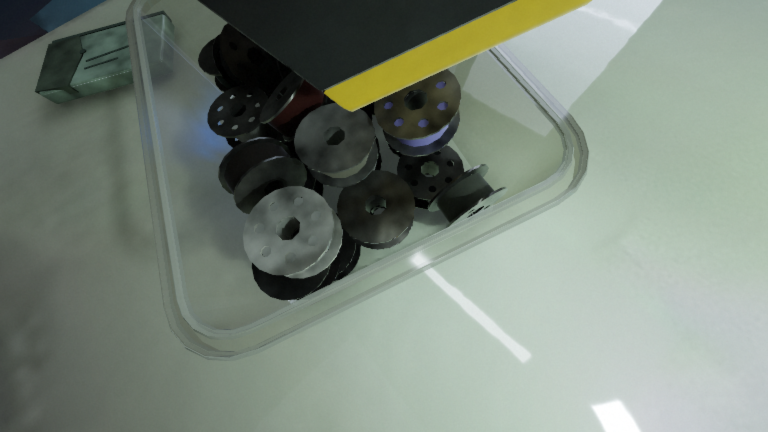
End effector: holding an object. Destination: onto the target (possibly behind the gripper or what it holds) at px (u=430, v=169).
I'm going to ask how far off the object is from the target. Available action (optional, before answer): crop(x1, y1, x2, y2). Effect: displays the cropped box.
crop(360, 50, 550, 240)
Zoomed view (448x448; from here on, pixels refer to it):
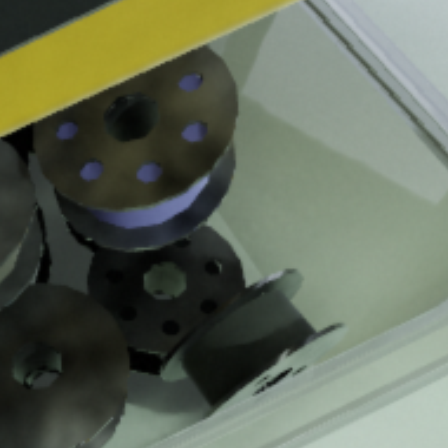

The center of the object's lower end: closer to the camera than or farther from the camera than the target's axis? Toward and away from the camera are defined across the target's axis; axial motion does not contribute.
Farther

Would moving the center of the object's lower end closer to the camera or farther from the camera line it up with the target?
Closer

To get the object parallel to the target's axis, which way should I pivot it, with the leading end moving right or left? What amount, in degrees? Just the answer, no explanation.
Left, 9.5 degrees

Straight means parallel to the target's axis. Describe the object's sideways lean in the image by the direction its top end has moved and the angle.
Left, 9.5°

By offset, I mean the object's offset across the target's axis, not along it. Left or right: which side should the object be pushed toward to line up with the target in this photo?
right

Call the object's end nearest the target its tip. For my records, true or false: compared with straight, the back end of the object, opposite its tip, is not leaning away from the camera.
True

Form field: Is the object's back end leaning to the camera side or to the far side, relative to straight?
The back end leans 5.9° to the camera side.

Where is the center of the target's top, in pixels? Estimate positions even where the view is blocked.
(165, 280)

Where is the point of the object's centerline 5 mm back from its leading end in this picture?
(135, 141)

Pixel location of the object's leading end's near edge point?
(131, 252)

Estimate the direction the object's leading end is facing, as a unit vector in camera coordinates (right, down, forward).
[0.26, 0.24, 0.94]

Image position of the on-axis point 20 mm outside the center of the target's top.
(184, 181)

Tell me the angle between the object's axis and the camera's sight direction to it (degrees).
35.7 degrees

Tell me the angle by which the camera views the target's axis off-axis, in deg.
30.0 degrees

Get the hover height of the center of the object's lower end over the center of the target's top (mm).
13.6 mm

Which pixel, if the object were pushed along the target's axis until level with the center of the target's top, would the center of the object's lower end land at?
(135, 236)

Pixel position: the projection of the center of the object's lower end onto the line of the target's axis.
(177, 219)
